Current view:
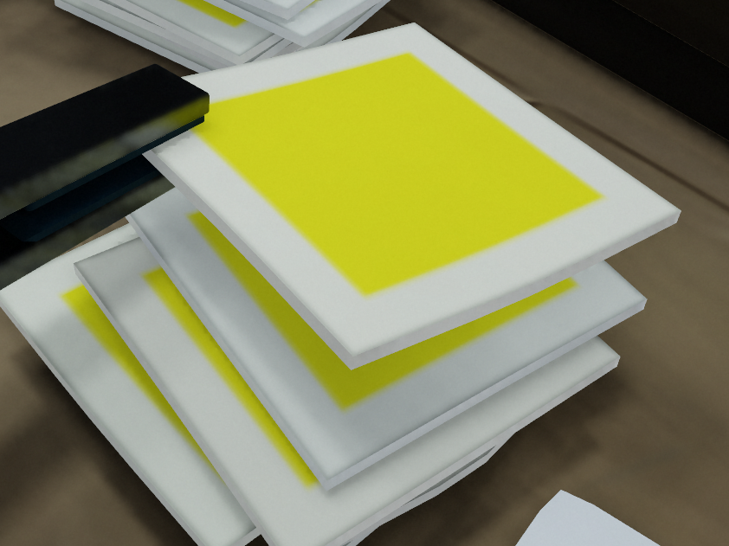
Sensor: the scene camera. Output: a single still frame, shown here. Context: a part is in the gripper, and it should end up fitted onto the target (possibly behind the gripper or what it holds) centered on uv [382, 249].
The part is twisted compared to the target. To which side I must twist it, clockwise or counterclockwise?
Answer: Clockwise
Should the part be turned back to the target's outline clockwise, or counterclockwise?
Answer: clockwise
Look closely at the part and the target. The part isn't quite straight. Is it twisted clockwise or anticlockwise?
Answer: anticlockwise
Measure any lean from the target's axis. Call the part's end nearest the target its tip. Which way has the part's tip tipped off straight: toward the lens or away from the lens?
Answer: Toward the lens, by 3.6°.
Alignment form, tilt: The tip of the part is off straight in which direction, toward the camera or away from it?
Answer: The tip is off straight by 3.6° toward the camera.
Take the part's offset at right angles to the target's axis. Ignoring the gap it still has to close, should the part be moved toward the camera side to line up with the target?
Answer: Yes
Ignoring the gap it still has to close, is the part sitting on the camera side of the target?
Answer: No
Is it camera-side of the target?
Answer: No.
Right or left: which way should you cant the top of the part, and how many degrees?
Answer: Left, 2.9 degrees
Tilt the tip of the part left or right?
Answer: Right
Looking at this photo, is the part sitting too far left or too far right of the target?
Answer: It's sitting too far left.
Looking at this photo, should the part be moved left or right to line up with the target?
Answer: It should be moved right.
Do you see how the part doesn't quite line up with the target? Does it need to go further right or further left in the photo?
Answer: It needs to go further right.
